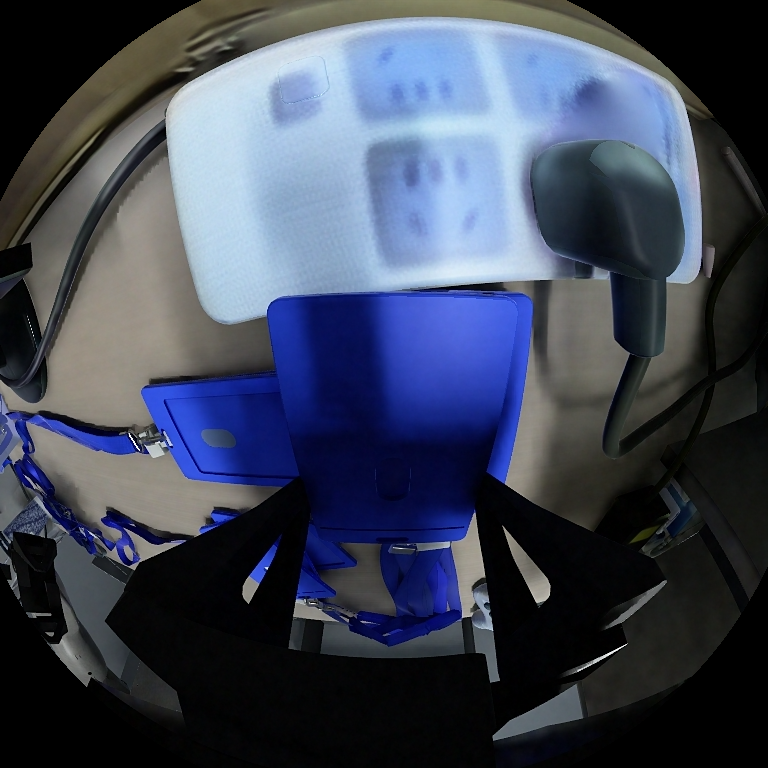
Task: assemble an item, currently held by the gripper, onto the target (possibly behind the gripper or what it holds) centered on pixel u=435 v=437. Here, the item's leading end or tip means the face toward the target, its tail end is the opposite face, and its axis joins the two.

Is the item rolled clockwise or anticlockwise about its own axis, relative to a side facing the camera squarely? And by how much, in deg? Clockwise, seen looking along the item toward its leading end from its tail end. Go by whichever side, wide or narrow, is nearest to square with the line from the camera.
1 deg clockwise

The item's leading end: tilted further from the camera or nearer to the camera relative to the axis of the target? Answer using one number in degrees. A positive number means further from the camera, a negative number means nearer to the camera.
1

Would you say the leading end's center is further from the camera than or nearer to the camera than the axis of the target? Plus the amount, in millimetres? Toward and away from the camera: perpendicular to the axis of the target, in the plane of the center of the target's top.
5.9 mm nearer

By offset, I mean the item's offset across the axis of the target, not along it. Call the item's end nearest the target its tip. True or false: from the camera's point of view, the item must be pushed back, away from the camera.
True

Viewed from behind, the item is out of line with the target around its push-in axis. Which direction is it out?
Clockwise

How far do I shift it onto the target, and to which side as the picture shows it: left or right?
16.4 mm to the right

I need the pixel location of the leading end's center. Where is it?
(393, 452)

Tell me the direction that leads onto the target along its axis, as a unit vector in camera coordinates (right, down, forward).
[0.03, -0.48, 0.88]

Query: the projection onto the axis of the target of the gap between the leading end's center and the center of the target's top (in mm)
12.7

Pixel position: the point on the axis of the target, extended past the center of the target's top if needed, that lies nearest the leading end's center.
(439, 460)

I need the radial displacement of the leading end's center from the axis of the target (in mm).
17.4
